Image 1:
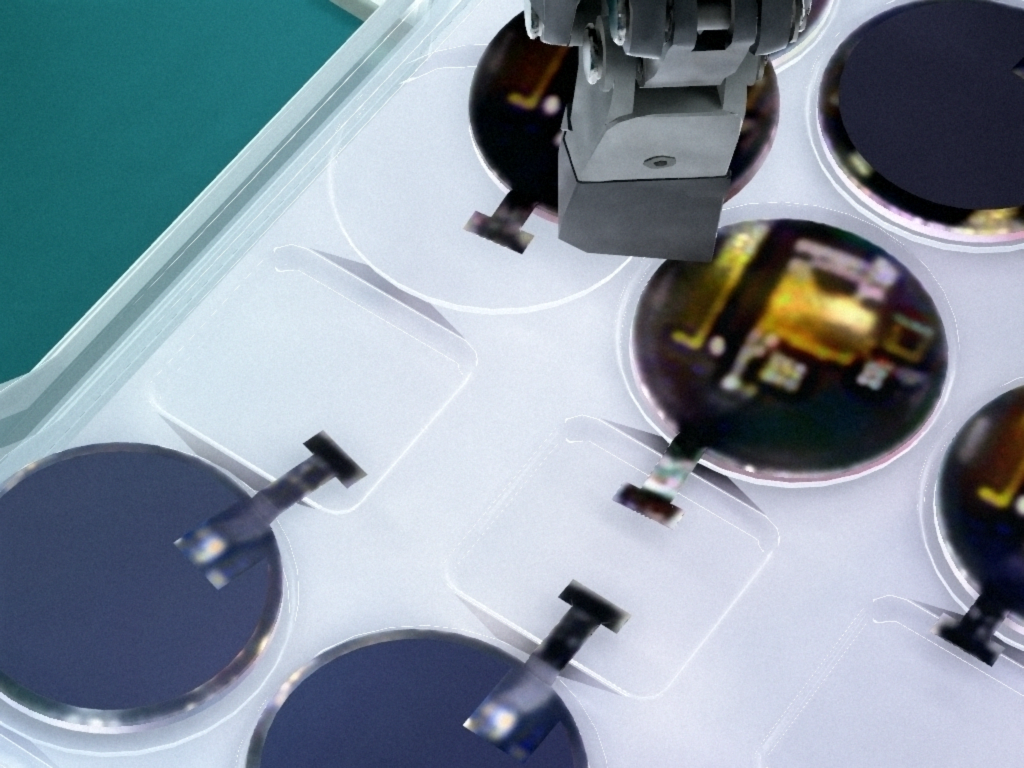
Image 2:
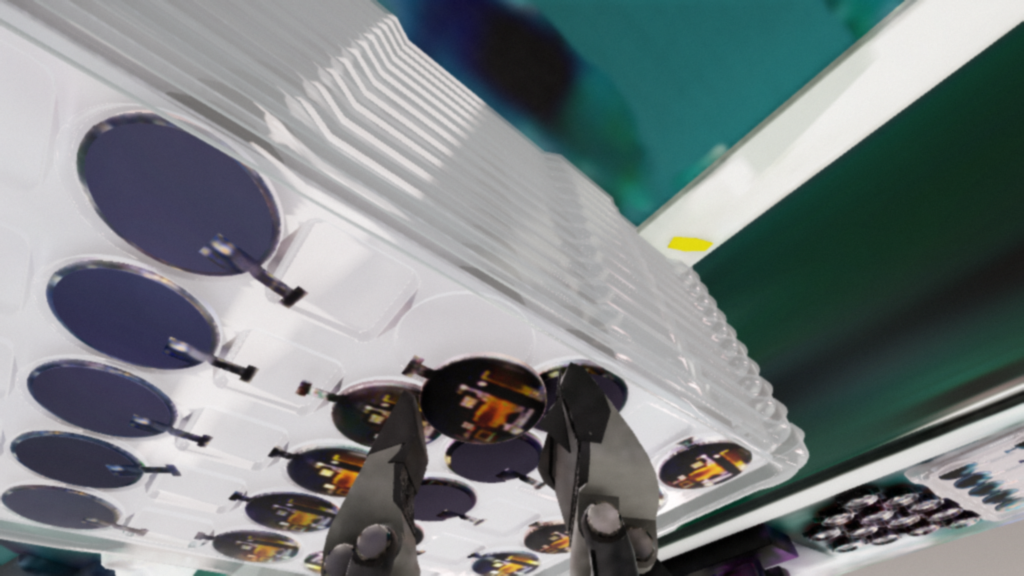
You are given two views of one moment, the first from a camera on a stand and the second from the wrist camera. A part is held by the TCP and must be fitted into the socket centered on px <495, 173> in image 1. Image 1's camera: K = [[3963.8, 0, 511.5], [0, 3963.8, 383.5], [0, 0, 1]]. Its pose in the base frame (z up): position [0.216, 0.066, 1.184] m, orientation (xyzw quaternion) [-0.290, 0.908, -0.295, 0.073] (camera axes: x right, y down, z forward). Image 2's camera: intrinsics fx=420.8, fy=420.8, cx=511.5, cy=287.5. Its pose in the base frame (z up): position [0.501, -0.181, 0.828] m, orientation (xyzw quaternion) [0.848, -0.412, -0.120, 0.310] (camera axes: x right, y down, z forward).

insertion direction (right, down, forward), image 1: [-0.04, 0.58, 0.82]
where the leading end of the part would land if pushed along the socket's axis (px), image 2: [483, 383]
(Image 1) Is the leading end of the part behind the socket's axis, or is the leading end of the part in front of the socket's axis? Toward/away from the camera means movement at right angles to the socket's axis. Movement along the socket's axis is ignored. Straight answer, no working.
behind
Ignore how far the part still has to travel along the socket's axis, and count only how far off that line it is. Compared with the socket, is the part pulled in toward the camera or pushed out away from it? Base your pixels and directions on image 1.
Pushed out
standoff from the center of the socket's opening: 7 mm
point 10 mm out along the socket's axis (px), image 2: [464, 371]
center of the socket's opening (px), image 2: [465, 348]
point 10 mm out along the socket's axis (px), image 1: [497, 130]
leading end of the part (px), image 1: [623, 111]
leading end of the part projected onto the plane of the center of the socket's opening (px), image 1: [621, 139]
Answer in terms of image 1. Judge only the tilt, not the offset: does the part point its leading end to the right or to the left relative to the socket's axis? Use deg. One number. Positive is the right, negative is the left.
5
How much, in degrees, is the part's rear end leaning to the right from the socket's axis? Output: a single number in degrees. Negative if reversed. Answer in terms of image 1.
-5
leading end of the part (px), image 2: [483, 397]
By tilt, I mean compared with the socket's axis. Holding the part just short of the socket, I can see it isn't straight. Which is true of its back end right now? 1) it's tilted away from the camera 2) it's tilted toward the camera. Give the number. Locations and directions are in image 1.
2
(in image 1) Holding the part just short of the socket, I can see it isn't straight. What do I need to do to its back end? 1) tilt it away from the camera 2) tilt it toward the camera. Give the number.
1
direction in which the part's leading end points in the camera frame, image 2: [-0.04, -0.55, 0.84]
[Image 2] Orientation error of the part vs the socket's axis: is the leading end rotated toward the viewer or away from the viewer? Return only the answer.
away
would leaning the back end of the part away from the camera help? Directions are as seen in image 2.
yes
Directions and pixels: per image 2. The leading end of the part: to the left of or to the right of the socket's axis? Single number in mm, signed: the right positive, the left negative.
7
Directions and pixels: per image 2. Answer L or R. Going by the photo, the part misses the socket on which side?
R
